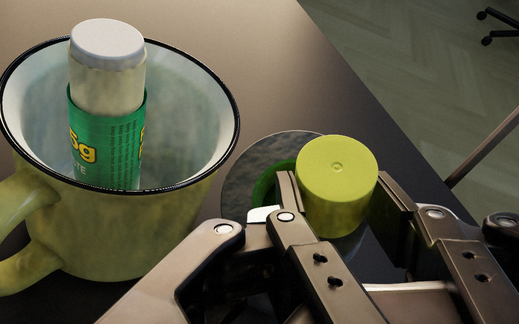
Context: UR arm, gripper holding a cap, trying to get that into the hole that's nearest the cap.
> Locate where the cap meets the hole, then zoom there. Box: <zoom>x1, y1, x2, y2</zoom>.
<zoom>190, 70, 430, 310</zoom>
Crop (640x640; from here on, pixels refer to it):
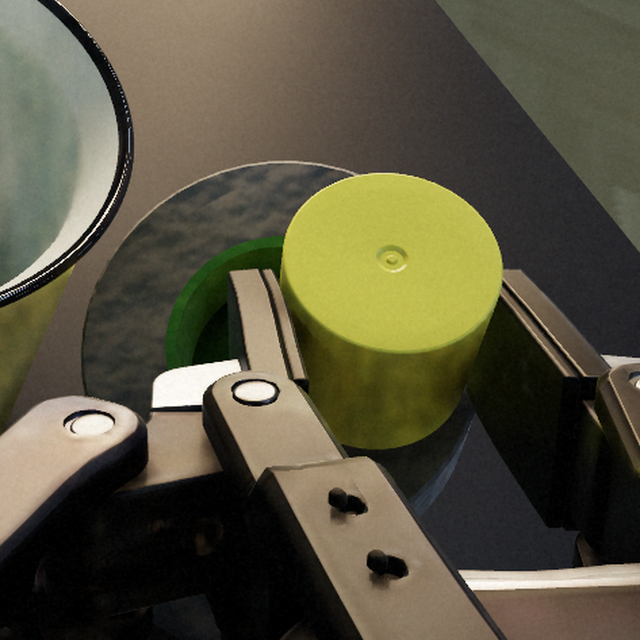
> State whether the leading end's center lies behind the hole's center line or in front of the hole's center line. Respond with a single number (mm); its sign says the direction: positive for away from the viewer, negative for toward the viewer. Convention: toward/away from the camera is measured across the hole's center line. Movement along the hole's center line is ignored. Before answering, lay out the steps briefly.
Leading end at (368, 361), hole at (277, 341)
Gap along the axis ≈ 5.2 mm
Pushed straight in, it lands at (368, 370)
Its miss has a component of 40.0 px toward the viewer
Scale that way ≈ 5.93 px/mm
Offset = 40.0 / 5.93 = 6.7 mm
Final answer: -6.7
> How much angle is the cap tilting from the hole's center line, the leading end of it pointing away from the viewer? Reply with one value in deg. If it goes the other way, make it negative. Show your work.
Leading end at (368, 361)
20 mm back along its center line: (384, 293)
If it were straight, that would be at (367, 322)
The difference has a component of 28.1 px away from the viewer
At about 6.72 px/mm, that's 28.1 / 6.72 = 4.2 mm
Its tail end leans asin(4.2 / 20) = 12° that way, so its leading end points toward the viewer
Final answer: -12
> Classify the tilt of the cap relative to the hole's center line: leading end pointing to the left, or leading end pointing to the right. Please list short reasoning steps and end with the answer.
Leading end at (368, 361)
20 mm back along its center line: (384, 293)
If it were straight, that would be at (367, 322)
The difference has a component of 21.2 px to the right
At about 7.14 px/mm, that's 21.2 / 7.14 = 3.0 mm
Its tail end leans asin(3.0 / 20) = 9° that way, so its leading end points to the left
Final answer: Left
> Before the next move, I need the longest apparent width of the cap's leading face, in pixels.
195
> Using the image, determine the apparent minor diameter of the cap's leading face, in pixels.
166
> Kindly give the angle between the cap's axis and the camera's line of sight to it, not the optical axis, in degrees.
30
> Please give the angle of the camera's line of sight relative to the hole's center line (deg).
17
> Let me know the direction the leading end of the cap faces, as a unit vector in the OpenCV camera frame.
[0.02, 0.57, 0.82]
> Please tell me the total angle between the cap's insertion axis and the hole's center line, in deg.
15
